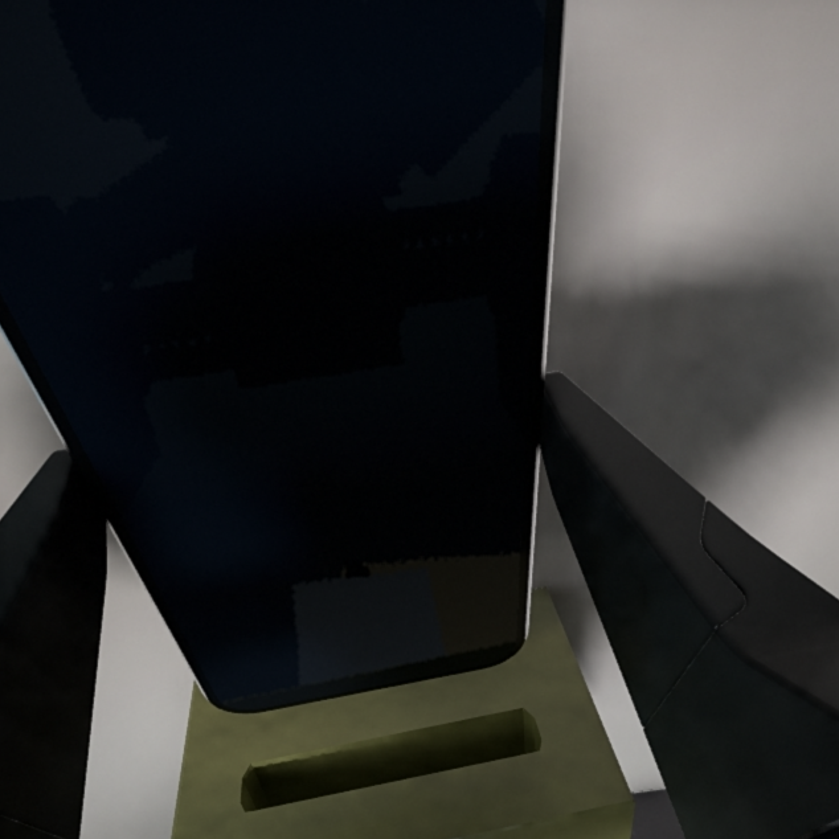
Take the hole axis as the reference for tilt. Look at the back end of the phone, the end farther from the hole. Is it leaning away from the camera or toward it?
Toward it
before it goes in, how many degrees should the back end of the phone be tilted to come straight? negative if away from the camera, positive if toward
-7°
